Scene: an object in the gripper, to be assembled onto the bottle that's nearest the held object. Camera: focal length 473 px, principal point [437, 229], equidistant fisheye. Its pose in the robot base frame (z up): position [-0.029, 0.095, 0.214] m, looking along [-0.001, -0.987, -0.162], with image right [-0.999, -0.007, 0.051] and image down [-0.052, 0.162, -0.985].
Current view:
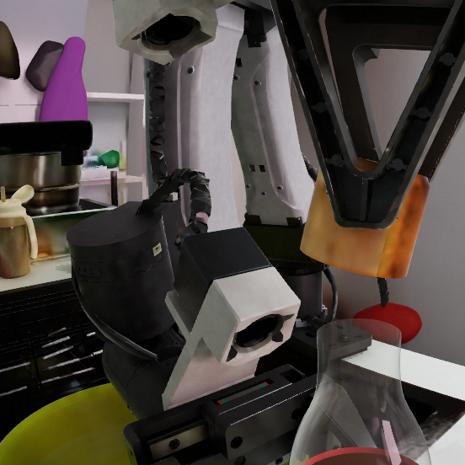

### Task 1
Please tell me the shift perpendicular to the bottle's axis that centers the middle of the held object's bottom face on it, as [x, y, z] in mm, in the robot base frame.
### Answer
[-1.5, -1.9, 0.0]
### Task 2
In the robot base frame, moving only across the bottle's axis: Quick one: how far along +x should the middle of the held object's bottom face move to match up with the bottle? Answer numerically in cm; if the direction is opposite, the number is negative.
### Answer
-0.15
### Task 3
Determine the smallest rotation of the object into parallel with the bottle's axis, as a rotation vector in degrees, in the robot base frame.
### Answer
[-5, 12, 0]
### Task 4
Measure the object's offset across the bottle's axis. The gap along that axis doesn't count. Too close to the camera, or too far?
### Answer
Too close.
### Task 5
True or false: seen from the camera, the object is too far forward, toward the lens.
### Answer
True
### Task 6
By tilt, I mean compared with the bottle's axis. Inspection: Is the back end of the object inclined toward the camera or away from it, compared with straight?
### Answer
The back end is inclined 2.7° away from the camera.
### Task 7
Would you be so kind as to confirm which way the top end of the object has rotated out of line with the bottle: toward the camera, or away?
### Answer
Away
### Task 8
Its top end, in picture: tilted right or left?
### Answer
right
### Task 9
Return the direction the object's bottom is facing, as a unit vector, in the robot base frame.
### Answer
[0.22, 0.08, -0.97]
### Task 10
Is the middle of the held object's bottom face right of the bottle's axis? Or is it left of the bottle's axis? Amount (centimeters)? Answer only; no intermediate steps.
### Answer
Left, 0.18 cm
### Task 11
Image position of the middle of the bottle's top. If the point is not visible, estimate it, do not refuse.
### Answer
[359, 333]
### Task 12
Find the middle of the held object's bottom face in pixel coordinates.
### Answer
[353, 260]
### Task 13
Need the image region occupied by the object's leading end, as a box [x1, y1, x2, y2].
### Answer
[299, 244, 406, 278]
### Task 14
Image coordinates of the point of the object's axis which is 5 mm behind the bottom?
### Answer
[357, 243]
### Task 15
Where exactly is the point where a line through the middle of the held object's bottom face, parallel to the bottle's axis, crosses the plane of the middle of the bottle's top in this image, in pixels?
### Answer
[353, 335]
